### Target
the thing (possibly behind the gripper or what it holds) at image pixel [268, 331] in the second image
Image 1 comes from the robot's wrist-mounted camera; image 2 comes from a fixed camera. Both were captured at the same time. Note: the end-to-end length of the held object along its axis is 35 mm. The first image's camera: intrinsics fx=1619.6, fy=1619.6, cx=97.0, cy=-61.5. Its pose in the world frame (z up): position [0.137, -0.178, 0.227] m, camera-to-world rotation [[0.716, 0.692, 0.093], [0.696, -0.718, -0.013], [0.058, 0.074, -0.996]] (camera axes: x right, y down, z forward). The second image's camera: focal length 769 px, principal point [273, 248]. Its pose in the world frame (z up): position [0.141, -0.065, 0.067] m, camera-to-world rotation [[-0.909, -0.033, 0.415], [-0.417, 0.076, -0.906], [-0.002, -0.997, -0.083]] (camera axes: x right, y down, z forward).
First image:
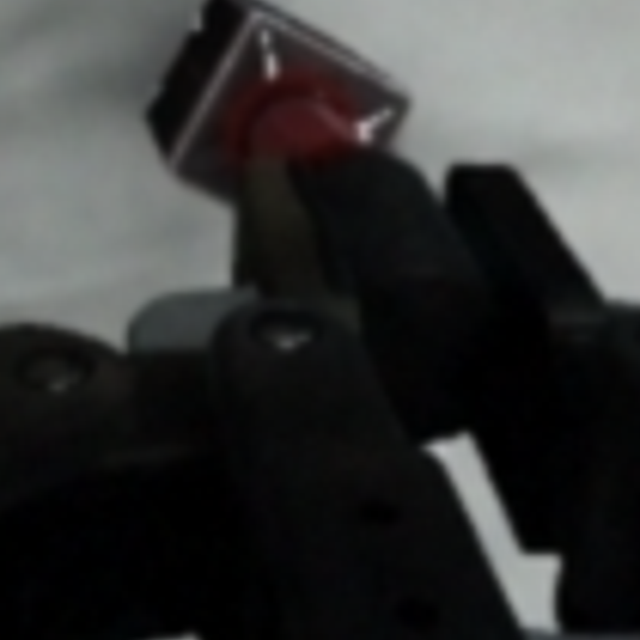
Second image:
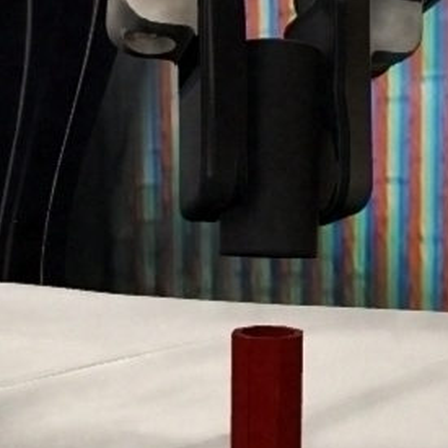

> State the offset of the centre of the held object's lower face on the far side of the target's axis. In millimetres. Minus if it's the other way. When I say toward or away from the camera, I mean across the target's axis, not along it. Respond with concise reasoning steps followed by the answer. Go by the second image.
The second image: leading end at [268, 256], target at [268, 331]
The first image: leading end at [361, 221], target at [339, 191]
Let g be the gap along the axis, d the offset away from the second image's camera, and s the offset to the right in the second image
s ≈ 0.0 mm
In the second image it looks 12.6 mm out along the axis: 0.98 g + 0.19 d = 12.6
In the first image it looks -0.4 mm across the axis (right is positive): -0.88 d - 0.48 s = -0.4
Solving: g = 12.8 mm, d = 0.5 mm
So: 0.5
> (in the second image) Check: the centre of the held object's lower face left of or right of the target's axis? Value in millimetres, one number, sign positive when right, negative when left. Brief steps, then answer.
Leading end at [268, 256], target at [268, 331]
Gap along the axis ≈ 12.7 mm
Pushed straight on, it lands at [268, 331]
Its miss has a component of 0.2 px right
Scale that way ≈ 5.87 px/mm
Offset = 0.2 / 5.87 = 0.0 mm
So: 0.0
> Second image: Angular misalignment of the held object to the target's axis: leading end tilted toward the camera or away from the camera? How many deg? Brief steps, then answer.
If it were straight, the held object would be seen about 85° from end-on
It's seen about 92° from end-on
Its tail end leans 92 - 85 = 7° away from the camera, so its leading end points toward the camera
So: toward, 7 deg
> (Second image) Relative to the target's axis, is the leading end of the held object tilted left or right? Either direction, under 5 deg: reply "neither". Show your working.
Leading end at [268, 256]
30 mm back along its center line: [273, 80]
If it were straight, that would be at [267, 76]
The difference has a component of 5.9 px right
At about 5.93 px/mm, that's 5.9 / 5.93 = 1.0 mm
Its tail end leans asin(1.0 / 30) = 2° that way, so its leading end points left
So: neither
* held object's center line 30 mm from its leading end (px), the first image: [409, 337]
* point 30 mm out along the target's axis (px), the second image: [267, 153]
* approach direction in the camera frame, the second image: [0.00, 1.00, 0.08]
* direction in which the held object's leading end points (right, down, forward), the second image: [-0.03, 1.00, -0.05]
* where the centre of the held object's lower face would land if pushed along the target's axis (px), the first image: [337, 194]
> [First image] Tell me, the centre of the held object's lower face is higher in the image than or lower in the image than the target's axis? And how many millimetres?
lower, 0.4 mm
